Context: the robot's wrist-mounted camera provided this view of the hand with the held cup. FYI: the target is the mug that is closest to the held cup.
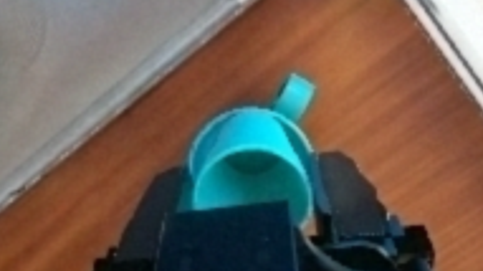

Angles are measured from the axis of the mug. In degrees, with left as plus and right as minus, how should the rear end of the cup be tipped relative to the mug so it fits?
+2°
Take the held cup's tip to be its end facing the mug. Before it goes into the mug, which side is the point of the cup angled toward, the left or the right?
It's angled toward the left.
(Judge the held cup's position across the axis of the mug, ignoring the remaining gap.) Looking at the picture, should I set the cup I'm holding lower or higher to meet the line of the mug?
lower
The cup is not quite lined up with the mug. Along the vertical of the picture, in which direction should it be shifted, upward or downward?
Downward
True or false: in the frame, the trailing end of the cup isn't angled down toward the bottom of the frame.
False
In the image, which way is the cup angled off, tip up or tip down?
Tip up
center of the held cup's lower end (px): (252, 143)
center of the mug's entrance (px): (250, 172)
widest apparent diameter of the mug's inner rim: 120 px
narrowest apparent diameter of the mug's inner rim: 116 px
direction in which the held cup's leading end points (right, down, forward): [0.04, -0.44, 0.90]
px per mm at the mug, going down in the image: 2.2
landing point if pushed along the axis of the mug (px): (252, 141)
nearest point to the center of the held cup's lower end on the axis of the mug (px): (250, 175)
